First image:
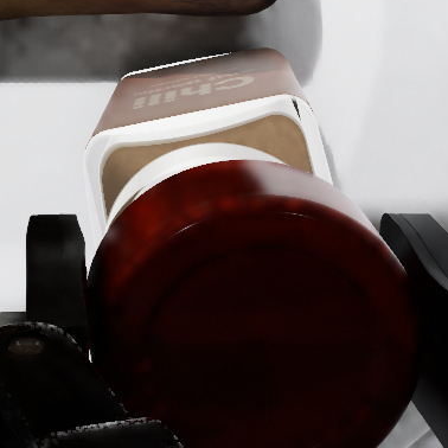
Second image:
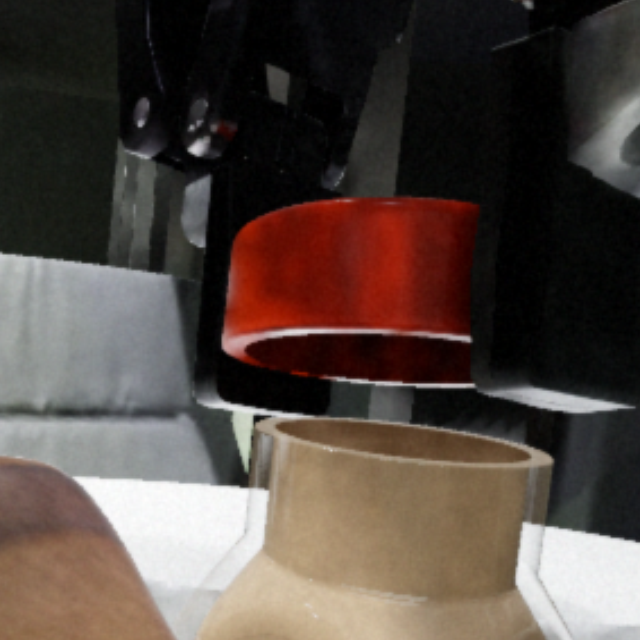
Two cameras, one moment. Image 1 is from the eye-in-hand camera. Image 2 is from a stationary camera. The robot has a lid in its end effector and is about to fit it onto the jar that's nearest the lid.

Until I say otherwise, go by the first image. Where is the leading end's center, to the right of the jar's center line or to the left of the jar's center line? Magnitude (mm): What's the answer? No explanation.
2.4 mm right
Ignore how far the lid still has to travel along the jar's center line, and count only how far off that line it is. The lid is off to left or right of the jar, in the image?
Right
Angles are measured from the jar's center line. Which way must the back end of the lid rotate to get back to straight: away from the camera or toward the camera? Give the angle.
Toward the camera, 8°
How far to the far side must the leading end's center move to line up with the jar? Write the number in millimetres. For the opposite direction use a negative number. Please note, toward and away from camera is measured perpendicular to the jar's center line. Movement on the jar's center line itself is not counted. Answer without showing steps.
0.7
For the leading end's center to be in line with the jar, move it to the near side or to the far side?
far side
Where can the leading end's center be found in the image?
(236, 301)
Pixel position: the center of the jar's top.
(219, 284)
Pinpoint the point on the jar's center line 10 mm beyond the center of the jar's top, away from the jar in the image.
(220, 307)
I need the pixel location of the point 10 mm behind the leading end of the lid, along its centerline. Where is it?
(251, 336)
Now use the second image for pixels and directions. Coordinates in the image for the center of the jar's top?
(399, 437)
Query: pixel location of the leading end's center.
(390, 362)
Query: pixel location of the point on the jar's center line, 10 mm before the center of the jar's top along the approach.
(408, 361)
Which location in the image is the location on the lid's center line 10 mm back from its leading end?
(395, 287)
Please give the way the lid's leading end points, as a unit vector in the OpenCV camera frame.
[-0.09, 0.99, -0.11]
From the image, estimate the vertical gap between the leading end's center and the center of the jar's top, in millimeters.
9.6
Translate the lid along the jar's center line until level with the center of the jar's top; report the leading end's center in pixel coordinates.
(382, 434)
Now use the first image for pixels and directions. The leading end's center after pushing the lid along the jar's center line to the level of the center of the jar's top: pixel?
(235, 279)
